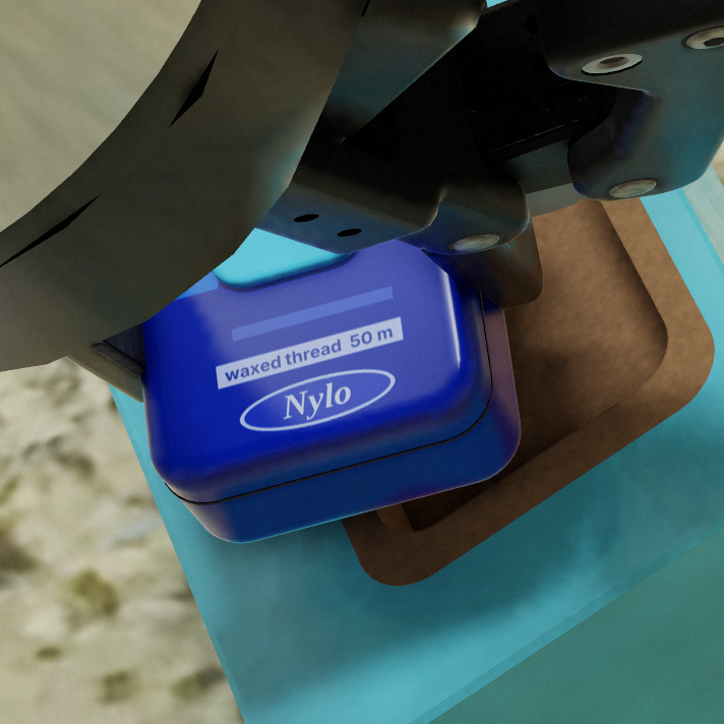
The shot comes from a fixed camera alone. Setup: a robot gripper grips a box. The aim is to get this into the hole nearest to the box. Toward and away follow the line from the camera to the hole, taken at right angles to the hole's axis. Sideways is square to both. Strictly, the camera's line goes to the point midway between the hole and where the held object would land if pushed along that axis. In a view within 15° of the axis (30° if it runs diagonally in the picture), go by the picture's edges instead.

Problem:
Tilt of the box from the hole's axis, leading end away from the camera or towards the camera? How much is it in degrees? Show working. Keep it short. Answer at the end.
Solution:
Leading end at [341, 302]
10 mm back along its center line: [312, 263]
If it were straight, that would be at [297, 257]
The difference has a component of 12.5 px towards the camera
At about 6.23 px/mm, that's 12.5 / 6.23 = 2.0 mm
Its tail end leans asin(2.0 / 10) = 12° that way, so its leading end points away from the camera
=> Away, 12°
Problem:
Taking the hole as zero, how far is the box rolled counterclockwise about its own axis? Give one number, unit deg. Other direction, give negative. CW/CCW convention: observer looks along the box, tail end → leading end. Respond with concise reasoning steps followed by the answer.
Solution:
Across its leading end, its midline runs from [185, 345] to [499, 259]
Matched to the hole, that would run from [196, 385] to [486, 220]
So it's rolled about 17° clockwise
=> -17
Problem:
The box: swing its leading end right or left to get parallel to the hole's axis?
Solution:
Right
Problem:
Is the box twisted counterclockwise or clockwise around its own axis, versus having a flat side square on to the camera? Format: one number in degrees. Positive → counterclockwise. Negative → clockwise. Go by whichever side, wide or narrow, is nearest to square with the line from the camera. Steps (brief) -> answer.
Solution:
Across its leading end, its midline runs from [185, 345] to [499, 259]
Square to the camera, that would run from [206, 401] to [475, 203]
So it's rolled about 25° clockwise
=> -25
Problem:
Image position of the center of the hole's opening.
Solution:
[456, 287]
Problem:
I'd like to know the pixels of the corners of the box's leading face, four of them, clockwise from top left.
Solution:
[162, 141], [468, 55], [531, 474], [208, 559]
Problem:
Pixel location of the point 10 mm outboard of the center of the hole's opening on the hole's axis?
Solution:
[414, 243]
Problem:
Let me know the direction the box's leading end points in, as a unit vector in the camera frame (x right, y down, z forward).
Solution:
[0.27, 0.44, 0.86]
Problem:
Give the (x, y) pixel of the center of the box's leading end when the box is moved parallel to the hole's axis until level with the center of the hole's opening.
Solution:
[387, 350]
